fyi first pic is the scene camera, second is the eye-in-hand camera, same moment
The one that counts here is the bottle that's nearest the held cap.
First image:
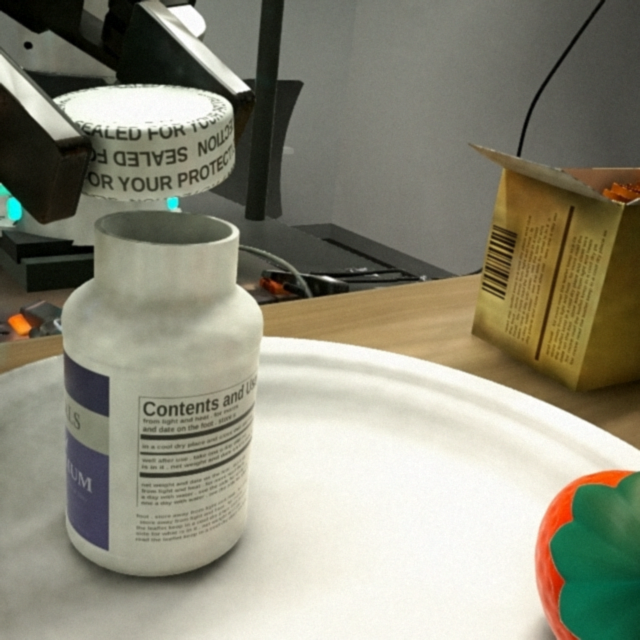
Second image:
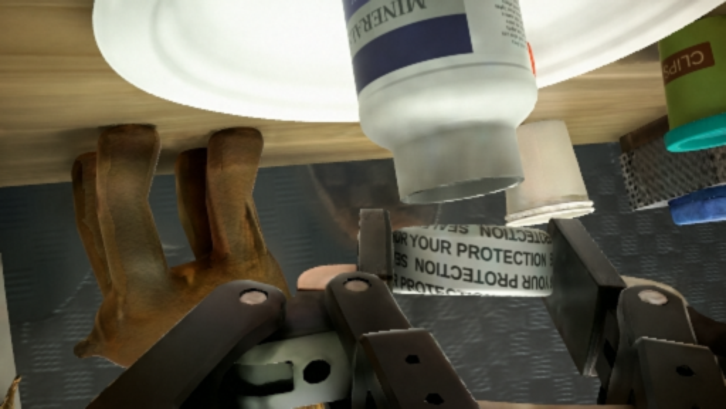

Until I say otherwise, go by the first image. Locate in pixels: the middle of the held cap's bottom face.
[145, 172]

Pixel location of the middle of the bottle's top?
[168, 226]

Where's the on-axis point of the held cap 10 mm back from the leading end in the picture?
[141, 128]

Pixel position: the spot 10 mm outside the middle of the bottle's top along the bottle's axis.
[169, 181]

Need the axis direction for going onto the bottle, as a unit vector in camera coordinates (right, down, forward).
[-0.11, 0.93, 0.36]

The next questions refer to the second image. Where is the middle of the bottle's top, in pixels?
[462, 191]

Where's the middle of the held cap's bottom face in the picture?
[468, 231]

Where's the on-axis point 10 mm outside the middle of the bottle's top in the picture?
[468, 229]

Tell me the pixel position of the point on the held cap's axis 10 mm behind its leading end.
[468, 272]

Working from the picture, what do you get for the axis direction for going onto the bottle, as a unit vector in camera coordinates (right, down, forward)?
[-0.15, -0.98, 0.15]

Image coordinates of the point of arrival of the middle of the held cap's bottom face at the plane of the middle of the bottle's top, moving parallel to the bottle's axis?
[460, 187]

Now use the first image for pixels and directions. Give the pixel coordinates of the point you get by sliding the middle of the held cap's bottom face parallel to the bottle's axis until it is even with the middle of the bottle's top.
[144, 220]

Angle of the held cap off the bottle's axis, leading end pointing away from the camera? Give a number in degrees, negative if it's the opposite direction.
+8

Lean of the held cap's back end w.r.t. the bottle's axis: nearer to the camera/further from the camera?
nearer

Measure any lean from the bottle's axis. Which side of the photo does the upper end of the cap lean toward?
The left.

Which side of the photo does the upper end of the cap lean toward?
The left.

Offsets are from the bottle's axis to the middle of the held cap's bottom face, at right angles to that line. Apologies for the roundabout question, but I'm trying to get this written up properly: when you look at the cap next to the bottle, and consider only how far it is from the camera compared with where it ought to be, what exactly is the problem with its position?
It's too far from the camera

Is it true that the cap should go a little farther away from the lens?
No
